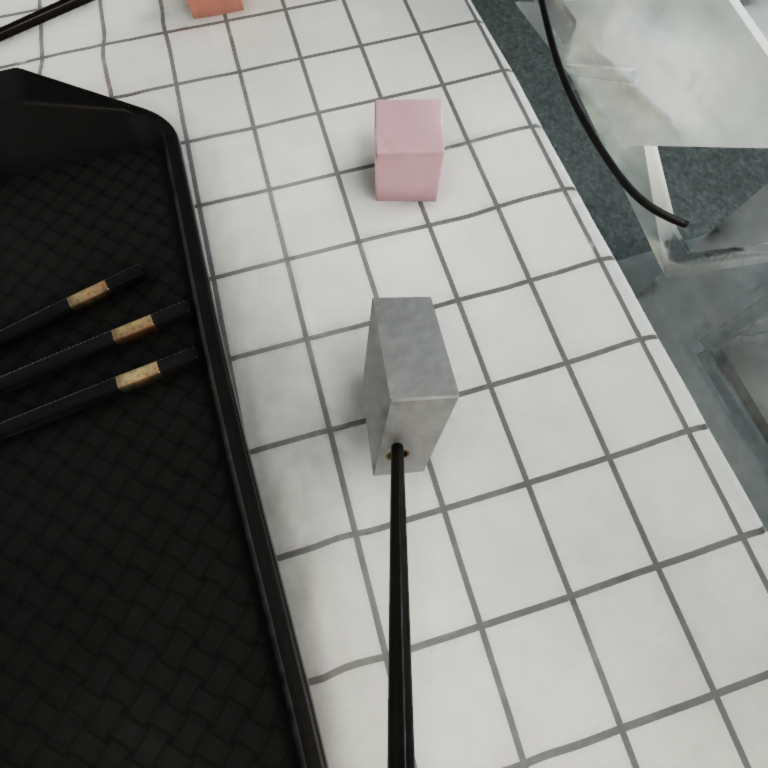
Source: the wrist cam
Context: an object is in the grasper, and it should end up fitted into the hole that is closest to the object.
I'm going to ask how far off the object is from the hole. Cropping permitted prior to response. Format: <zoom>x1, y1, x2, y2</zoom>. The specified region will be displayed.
<zoom>320, 400, 450, 530</zoom>
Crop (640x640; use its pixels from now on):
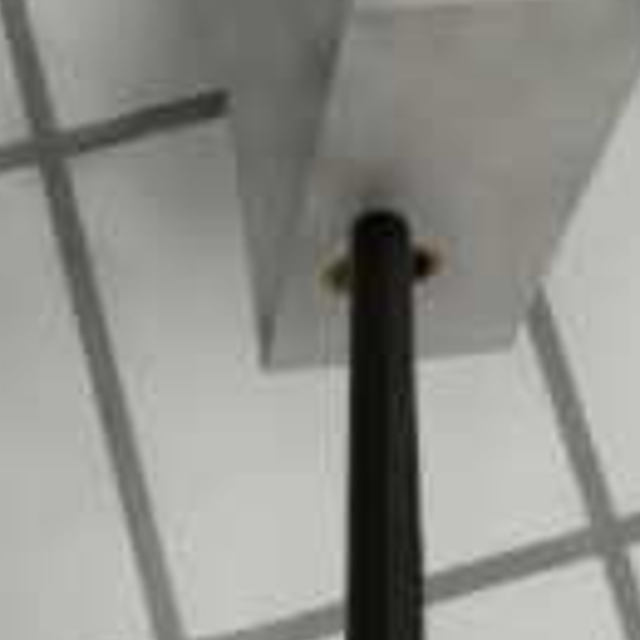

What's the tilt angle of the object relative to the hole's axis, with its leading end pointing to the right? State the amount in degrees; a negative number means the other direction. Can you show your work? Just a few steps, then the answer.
Leading end at [380, 219]
10 mm back along its center line: [382, 357]
If it were straight, that would be at [405, 360]
The difference has a component of 22.1 px to the left
At about 15.69 px/mm, that's 22.1 / 15.69 = 1.4 mm
Its tail end leans asin(1.4 / 10) = 8° that way, so its leading end points to the right
=> +8

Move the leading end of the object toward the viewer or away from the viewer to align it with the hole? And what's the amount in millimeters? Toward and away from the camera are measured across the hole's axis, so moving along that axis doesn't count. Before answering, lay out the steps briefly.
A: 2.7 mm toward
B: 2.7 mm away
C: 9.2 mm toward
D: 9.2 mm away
Leading end at [380, 219], hole at [382, 271]
Gap along the axis ≈ 0.4 mm
Pushed straight in, it lands at [379, 214]
Its miss has a component of 56.4 px toward the viewer
Scale that way ≈ 6.14 px/mm
Offset = 56.4 / 6.14 = 9.2 mm
=> D

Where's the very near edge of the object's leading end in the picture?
[378, 204]

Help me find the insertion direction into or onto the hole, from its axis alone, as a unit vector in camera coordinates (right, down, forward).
[-0.14, -0.82, 0.56]

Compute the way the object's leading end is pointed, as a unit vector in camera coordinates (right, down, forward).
[0.01, -0.79, 0.62]

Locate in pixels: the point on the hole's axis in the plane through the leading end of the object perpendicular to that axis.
[383, 276]
